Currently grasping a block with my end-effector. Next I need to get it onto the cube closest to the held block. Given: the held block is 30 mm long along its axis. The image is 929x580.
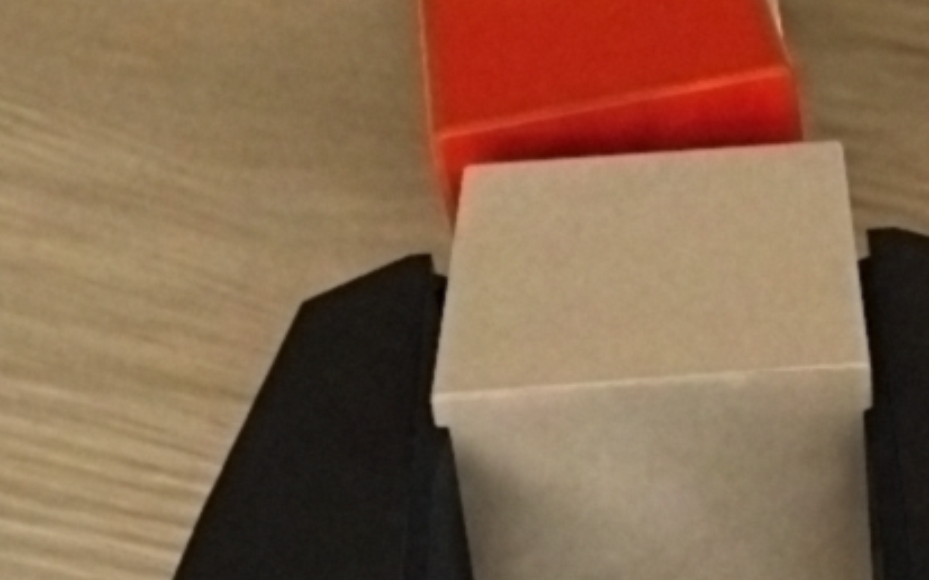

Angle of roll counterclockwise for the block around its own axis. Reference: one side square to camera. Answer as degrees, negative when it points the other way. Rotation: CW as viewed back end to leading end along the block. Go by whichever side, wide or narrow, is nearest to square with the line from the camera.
5
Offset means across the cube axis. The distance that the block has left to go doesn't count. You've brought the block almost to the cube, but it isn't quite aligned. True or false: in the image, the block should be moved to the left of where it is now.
True
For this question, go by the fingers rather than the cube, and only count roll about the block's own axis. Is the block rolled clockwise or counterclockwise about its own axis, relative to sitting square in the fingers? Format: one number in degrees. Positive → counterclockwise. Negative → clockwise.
0
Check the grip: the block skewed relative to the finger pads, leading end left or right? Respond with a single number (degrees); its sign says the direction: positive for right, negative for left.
0
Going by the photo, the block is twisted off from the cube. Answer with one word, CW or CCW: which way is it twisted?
CW
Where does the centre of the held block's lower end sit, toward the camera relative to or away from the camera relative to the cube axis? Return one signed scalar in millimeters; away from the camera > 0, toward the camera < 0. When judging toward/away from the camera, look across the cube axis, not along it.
2.0
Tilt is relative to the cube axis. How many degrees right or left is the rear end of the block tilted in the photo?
7° left.
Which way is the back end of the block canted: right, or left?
It's canted left.
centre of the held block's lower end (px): (670, 307)
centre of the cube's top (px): (640, 249)
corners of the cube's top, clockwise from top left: (421, 133), (797, 65), (836, 353), (496, 420)
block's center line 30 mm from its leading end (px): (670, 550)
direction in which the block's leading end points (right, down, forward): [-0.09, -0.58, 0.81]
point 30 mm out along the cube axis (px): (686, 472)
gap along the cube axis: 6.2 mm
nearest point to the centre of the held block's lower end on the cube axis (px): (649, 291)
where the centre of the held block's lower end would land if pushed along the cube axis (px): (661, 266)
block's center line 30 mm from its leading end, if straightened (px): (722, 544)
